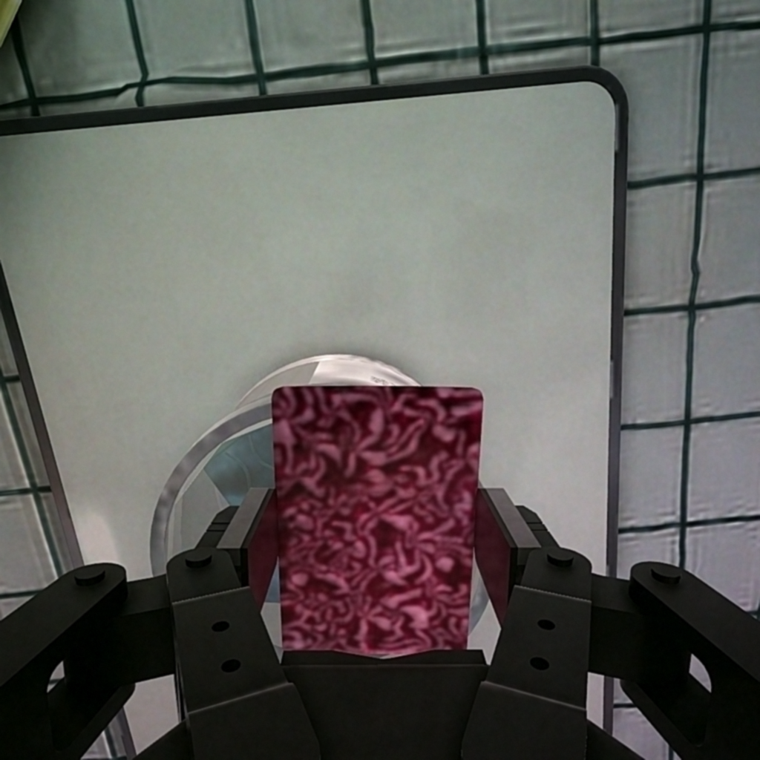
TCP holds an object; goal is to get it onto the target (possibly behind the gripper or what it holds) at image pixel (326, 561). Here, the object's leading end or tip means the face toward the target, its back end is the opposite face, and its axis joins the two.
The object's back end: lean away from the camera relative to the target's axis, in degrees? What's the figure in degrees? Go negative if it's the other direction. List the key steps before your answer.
Leading end at (374, 529)
10 mm back along its center line: (374, 549)
If it were straight, that would be at (374, 548)
The difference has a component of 0.3 px away from the camera
At about 3.26 px/mm, that's 0.3 / 3.26 = 0.1 mm
Its back end leans asin(0.1 / 10) = 1° that way, so its leading end points towards the camera
Final answer: 1
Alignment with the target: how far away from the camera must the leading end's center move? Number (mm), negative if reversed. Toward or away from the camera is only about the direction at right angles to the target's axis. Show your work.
Leading end at (374, 529), target at (326, 561)
Gap along the axis ≈ 0.9 mm
Pushed straight on, it lands at (374, 527)
Its miss has a component of 35.5 px towards the camera
Scale that way ≈ 3.03 px/mm
Offset = 35.5 / 3.03 = 11.7 mm
Final answer: 11.7
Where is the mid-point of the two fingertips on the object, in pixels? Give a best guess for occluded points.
(377, 525)
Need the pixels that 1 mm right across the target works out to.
3.4
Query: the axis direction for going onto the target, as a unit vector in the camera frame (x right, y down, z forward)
[-0.02, -0.27, 0.96]
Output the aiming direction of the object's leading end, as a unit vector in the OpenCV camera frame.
[-0.02, -0.28, 0.96]
